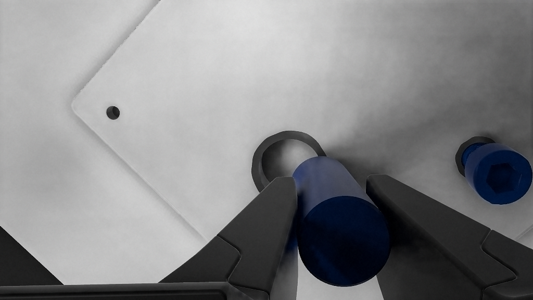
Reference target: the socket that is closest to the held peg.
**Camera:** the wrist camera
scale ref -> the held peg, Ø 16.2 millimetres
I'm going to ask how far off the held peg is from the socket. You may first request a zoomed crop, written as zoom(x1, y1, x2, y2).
zoom(200, 90, 410, 300)
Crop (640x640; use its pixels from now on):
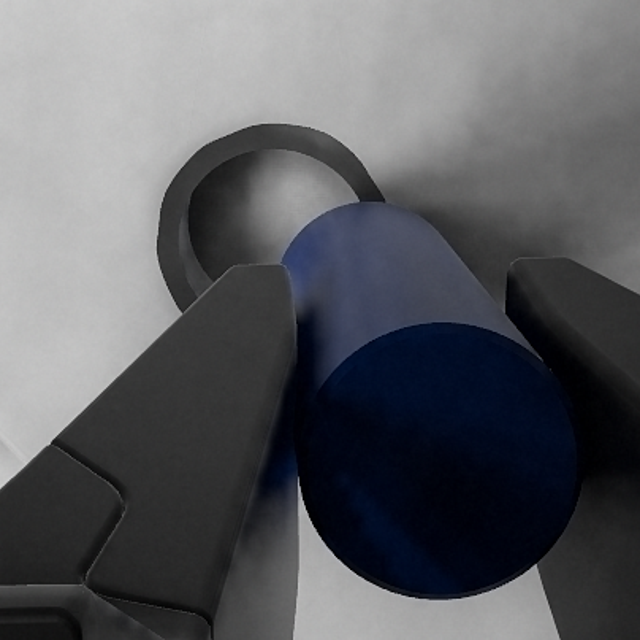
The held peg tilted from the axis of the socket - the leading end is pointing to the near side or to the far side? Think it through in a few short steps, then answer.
Leading end at (367, 292)
30 mm back along its center line: (405, 379)
If it were straight, that would be at (365, 418)
The difference has a component of 42.0 px to the near side
At about 13.84 px/mm, that's 42.0 / 13.84 = 3.0 mm
Its back end leans asin(3.0 / 30) = 6° that way, so its leading end points to the far side
Final answer: far side
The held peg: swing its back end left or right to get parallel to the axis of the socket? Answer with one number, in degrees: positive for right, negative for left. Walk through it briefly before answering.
Leading end at (367, 292)
30 mm back along its center line: (405, 379)
If it were straight, that would be at (365, 418)
The difference has a component of 34.3 px right
At about 14.72 px/mm, that's 34.3 / 14.72 = 2.3 mm
Its back end leans asin(2.3 / 30) = 4° that way, so its leading end points left
Final answer: -4
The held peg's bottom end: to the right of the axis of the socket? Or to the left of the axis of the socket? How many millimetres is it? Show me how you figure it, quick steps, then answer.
Leading end at (367, 292), socket at (273, 243)
Gap along the axis ≈ 2.8 mm
Pushed straight in, it lands at (367, 283)
Its miss has a component of 98.6 px right
Scale that way ≈ 11.28 px/mm
Offset = 98.6 / 11.28 = 8.7 mm
Final answer: 8.7 mm right
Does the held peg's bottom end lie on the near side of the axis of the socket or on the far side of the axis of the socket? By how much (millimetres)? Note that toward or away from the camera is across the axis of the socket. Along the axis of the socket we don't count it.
2.5 mm to the far side
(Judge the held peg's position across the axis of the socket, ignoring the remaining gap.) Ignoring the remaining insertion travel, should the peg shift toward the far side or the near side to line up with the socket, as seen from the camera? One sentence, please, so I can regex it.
It should shift toward the near side.
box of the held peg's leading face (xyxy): [275, 200, 460, 383]
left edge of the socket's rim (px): (177, 230)
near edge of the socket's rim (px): (285, 148)
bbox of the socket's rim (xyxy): [179, 149, 369, 334]
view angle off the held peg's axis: 12°
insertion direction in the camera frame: [0.11, -0.22, 0.97]
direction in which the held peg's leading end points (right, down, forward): [0.02, -0.13, 0.99]
